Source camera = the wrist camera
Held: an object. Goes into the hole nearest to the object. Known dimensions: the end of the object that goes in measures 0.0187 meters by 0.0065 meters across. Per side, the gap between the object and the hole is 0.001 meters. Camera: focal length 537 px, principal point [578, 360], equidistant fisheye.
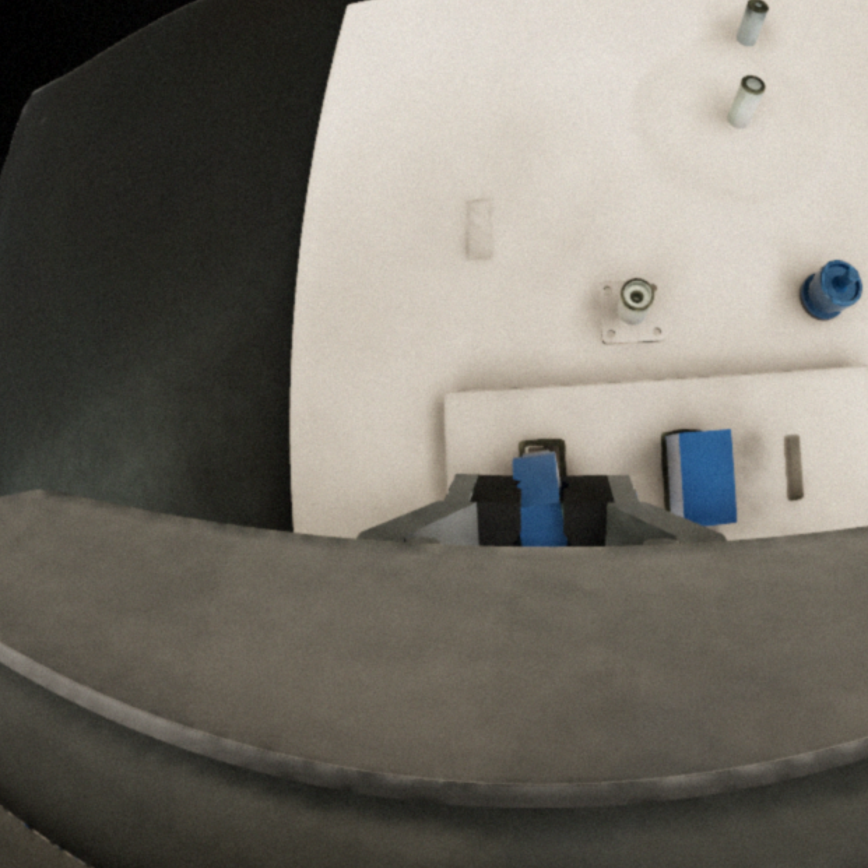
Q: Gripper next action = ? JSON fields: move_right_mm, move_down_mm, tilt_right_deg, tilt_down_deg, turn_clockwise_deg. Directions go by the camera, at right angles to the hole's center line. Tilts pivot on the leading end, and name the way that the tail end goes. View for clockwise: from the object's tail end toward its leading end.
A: {"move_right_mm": 0.1, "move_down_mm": -0.2, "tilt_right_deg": -4, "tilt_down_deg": -14, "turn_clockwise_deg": 6}

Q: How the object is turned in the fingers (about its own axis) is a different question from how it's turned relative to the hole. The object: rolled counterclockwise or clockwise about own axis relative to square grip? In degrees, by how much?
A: counterclockwise, 10 deg

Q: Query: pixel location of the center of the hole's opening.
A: [543, 486]

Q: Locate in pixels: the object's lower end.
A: [542, 488]

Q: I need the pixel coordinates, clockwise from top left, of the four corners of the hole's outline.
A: [524, 446], [558, 444], [563, 526], [528, 528]

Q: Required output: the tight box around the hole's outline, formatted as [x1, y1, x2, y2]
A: [524, 444, 563, 528]

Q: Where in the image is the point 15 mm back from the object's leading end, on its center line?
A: [542, 508]

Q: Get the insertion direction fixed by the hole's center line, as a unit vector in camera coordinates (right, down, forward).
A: [0.01, 0.18, 0.98]

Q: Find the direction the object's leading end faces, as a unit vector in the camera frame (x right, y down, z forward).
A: [-0.06, -0.07, 1.00]

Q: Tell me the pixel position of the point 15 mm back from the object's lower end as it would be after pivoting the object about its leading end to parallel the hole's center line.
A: [537, 492]

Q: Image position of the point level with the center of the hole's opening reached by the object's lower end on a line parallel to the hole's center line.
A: [543, 487]

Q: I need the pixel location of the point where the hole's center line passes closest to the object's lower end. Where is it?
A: [542, 487]

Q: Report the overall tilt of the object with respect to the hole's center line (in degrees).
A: 15 deg

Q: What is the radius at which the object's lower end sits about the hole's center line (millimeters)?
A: 0.2 mm
